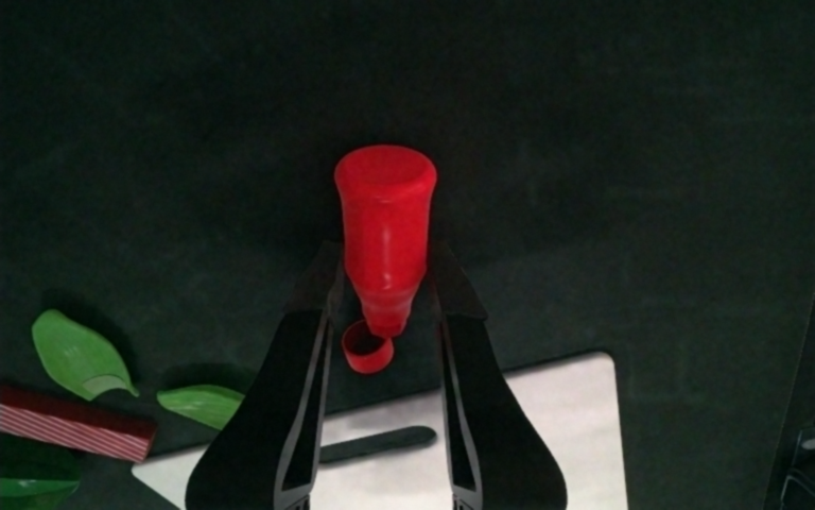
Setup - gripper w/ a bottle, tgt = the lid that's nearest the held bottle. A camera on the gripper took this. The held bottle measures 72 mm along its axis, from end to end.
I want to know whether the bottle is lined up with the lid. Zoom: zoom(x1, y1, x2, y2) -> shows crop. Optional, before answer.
zoom(290, 210, 470, 390)
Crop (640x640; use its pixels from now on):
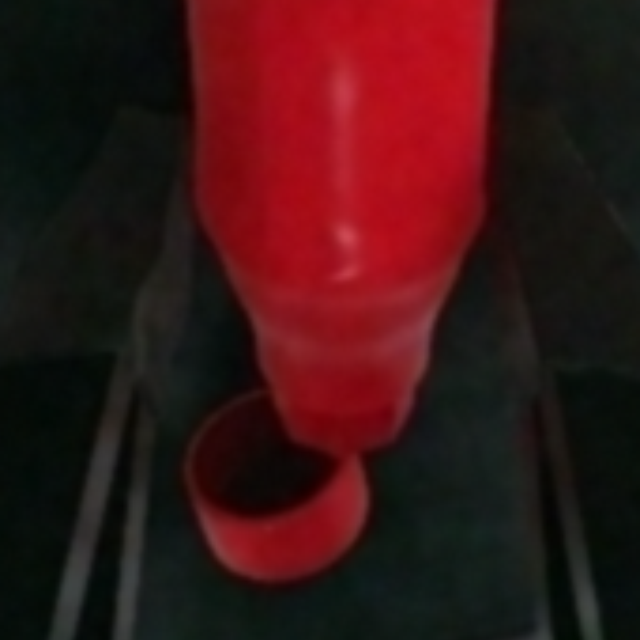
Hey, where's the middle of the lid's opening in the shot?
(268, 452)
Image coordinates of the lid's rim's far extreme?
(253, 399)
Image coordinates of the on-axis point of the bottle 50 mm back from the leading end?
(342, 46)
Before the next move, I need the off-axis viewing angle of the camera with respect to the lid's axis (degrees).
40°
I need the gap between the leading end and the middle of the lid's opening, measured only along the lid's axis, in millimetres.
7.2 mm
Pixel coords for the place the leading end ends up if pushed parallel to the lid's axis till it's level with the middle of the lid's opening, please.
(354, 441)
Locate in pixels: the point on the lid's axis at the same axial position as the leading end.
(255, 413)
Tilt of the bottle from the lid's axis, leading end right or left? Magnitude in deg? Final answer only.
left, 10°
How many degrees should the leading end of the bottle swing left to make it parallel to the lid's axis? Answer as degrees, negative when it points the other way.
-10
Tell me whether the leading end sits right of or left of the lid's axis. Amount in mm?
right, 10.0 mm
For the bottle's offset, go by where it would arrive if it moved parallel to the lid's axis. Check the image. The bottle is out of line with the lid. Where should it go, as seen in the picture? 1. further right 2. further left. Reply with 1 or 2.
2
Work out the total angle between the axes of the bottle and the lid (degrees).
10°
